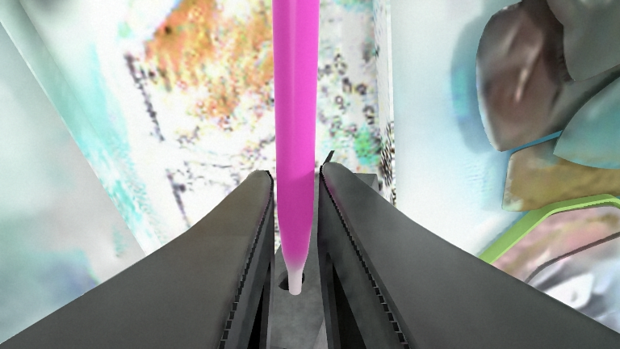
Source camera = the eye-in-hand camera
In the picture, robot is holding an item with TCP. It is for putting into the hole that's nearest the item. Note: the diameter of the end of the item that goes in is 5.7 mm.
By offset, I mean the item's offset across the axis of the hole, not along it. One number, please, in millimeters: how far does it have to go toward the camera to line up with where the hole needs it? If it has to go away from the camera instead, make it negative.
-6.8 mm

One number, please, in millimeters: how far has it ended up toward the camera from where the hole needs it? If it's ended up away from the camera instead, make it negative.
+6.8 mm

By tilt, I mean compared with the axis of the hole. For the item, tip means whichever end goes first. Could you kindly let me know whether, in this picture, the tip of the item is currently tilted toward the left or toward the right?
The tip is tilted toward the left.

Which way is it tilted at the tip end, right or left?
left
